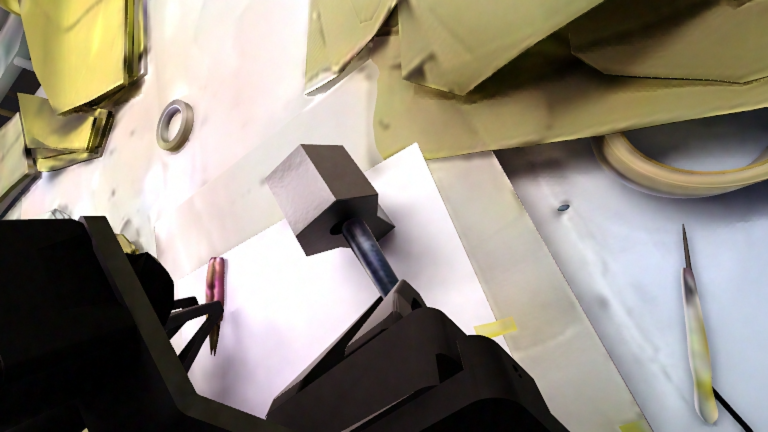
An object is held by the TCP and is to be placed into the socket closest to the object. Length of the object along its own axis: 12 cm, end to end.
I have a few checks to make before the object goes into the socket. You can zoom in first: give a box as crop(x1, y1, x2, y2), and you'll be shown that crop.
crop(290, 170, 420, 300)
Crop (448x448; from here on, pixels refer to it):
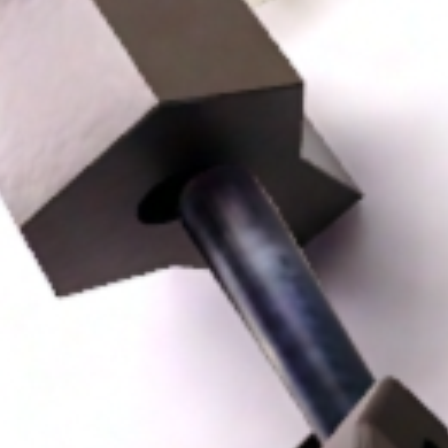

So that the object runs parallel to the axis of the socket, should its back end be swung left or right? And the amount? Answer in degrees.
right, 1°
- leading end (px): (209, 185)
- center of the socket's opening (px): (178, 196)
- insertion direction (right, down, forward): [-0.54, -0.75, 0.39]
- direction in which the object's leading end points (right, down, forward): [-0.52, -0.76, 0.38]
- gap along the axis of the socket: 1 mm
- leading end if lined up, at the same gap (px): (181, 201)
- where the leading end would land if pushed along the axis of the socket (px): (206, 180)
